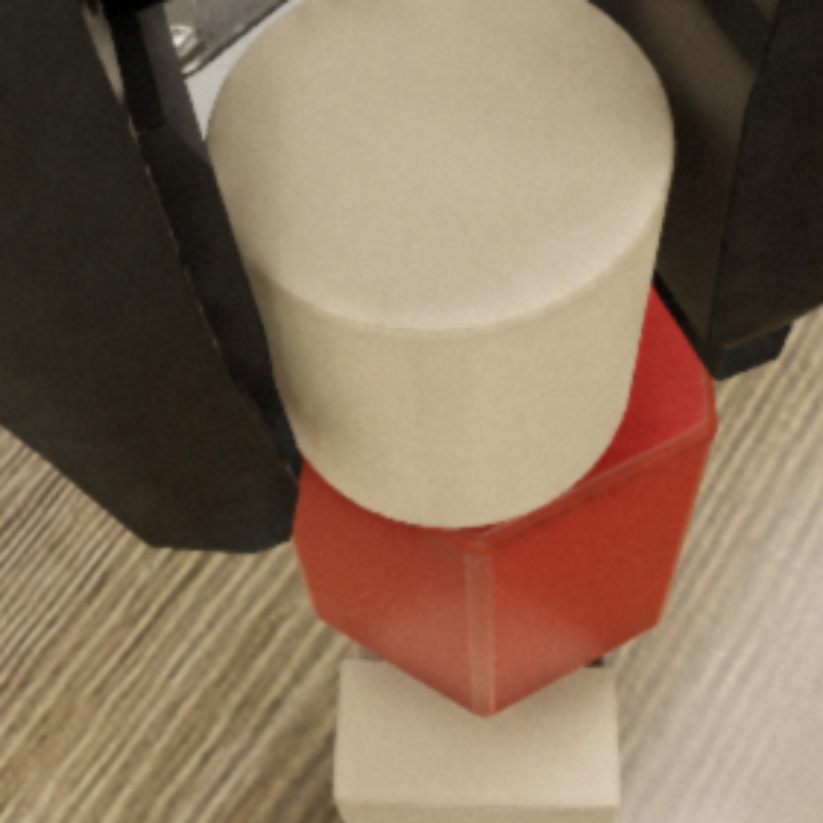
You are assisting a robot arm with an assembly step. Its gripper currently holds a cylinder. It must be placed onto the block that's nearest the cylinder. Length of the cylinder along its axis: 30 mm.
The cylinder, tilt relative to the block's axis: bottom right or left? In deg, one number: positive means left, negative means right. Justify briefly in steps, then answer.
Bottom at (453, 362)
20 mm back along its center line: (442, 218)
If it were straight, that would be at (450, 187)
The difference has a component of 6.5 px left
At about 14.95 px/mm, that's 6.5 / 14.95 = 0.4 mm
Its tail end leans asin(0.4 / 20) = 1° that way, so its bottom points right
Final answer: -1
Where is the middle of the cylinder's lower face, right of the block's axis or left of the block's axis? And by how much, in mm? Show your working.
Bottom at (453, 362), block at (485, 314)
Gap along the axis ≈ 2.9 mm
Pushed straight on, it lands at (454, 383)
Its miss has a component of 32.4 px left
Scale that way ≈ 11.92 px/mm
Offset = 32.4 / 11.92 = 2.7 mm
Final answer: 2.7 mm left
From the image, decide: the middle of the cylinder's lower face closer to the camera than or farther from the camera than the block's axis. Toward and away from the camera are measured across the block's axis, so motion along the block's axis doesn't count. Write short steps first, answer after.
Bottom at (453, 362), block at (485, 314)
Gap along the axis ≈ 2.9 mm
Pushed straight on, it lands at (454, 383)
Its miss has a component of 69.1 px closer to the camera
Scale that way ≈ 9.66 px/mm
Offset = 69.1 / 9.66 = 7.2 mm
Final answer: closer
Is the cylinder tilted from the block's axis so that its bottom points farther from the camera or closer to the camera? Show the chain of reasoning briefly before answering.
If it were straight, the cylinder would be seen about 36° from end-on
It's seen about 28° from end-on
Its tail end leans 36 - 28 = 8° closer to the camera, so its bottom points farther from the camera
Final answer: farther
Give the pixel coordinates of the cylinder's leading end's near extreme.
(456, 531)
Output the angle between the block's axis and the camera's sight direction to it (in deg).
38
